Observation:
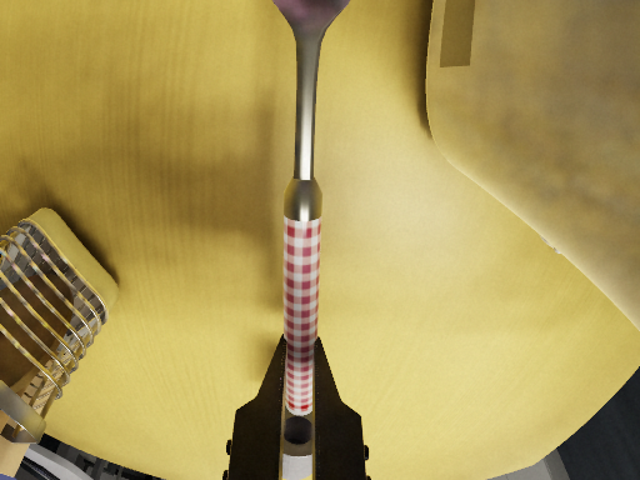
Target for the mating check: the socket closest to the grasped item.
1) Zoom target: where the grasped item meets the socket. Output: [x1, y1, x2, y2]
[220, 300, 380, 460]
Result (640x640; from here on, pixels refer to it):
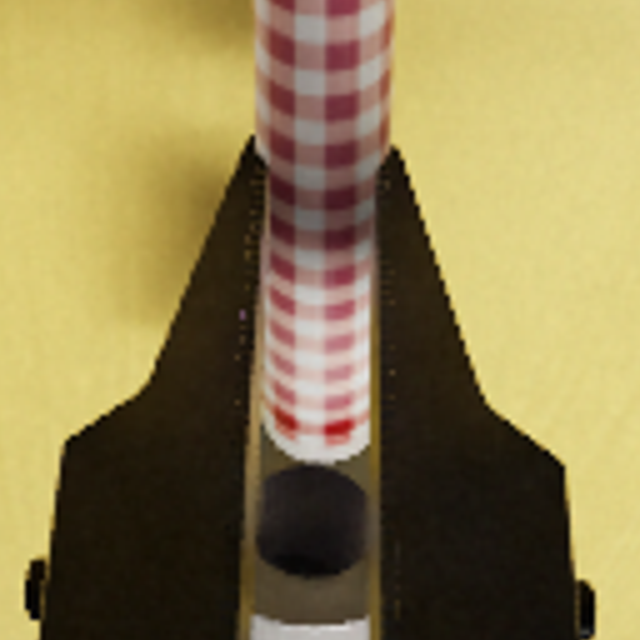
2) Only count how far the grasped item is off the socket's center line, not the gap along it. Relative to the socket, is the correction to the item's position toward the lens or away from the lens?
Toward the lens
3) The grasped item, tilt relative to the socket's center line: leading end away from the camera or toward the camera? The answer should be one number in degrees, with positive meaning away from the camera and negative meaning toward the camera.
0.7
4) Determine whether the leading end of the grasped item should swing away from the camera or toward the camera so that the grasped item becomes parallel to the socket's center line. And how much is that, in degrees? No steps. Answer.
toward, 0.7°
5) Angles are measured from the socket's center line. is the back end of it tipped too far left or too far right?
left
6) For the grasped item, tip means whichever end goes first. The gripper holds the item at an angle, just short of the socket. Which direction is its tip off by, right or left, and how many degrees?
Right, 4.2 degrees
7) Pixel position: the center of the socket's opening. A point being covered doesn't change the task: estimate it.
(310, 520)
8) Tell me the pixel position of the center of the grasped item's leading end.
(321, 418)
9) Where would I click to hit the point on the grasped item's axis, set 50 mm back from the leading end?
(323, 139)
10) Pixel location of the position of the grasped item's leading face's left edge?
(263, 411)
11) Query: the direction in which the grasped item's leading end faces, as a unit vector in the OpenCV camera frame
[-0.05, 0.87, 0.49]
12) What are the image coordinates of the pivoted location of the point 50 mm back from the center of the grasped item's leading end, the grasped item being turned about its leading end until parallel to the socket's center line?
(365, 139)
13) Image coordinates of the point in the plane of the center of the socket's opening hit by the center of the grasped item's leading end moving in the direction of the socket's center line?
(308, 501)
